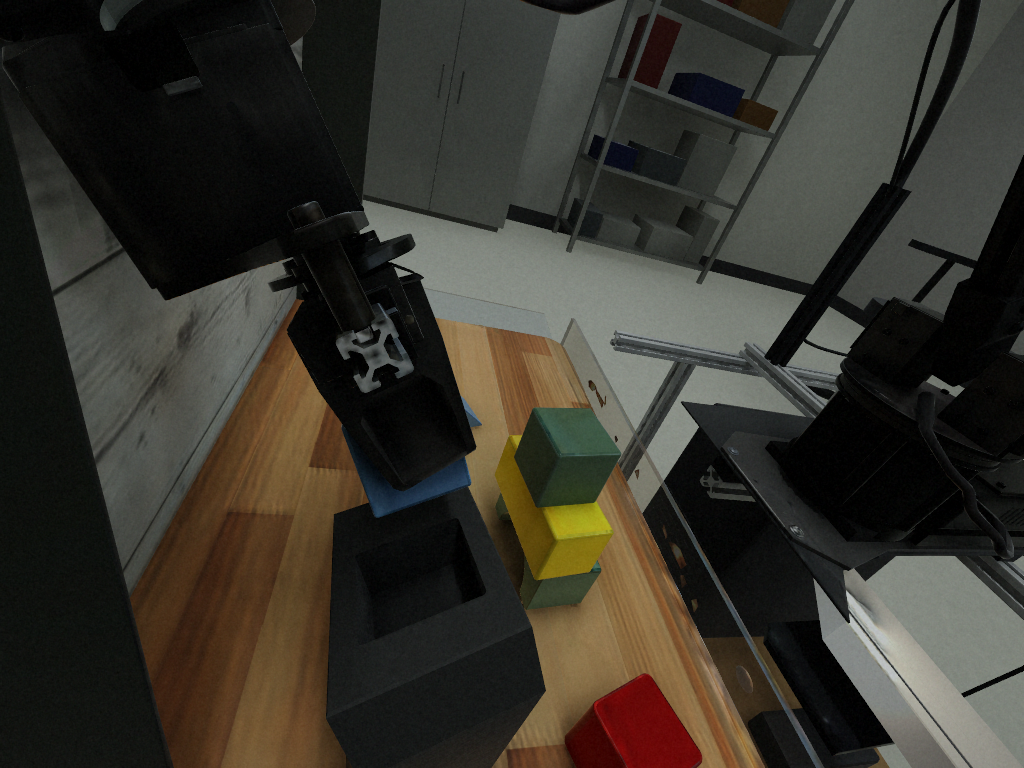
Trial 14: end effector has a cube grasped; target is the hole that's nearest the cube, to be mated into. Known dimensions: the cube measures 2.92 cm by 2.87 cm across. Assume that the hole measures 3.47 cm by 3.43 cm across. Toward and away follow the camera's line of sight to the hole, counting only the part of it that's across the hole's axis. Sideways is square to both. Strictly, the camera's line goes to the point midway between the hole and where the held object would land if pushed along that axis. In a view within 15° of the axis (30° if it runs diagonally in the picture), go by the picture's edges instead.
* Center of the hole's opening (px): (415, 572)
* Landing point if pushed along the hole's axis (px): (433, 525)

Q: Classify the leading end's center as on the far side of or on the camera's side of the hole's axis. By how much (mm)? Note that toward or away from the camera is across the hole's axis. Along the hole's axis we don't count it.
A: Far side, 17.2 mm

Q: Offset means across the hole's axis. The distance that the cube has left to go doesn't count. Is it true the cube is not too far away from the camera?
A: No
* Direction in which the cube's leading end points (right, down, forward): [0.18, 0.91, 0.38]

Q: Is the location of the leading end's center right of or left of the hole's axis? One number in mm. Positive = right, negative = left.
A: 9.3

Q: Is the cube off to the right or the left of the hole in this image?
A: The right
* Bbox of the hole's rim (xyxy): [355, 516, 487, 647]

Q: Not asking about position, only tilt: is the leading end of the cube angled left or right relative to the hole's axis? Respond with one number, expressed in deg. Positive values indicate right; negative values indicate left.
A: 0
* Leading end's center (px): (418, 478)

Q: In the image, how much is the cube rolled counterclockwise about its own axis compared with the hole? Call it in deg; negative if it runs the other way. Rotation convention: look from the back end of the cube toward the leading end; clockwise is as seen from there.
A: -1
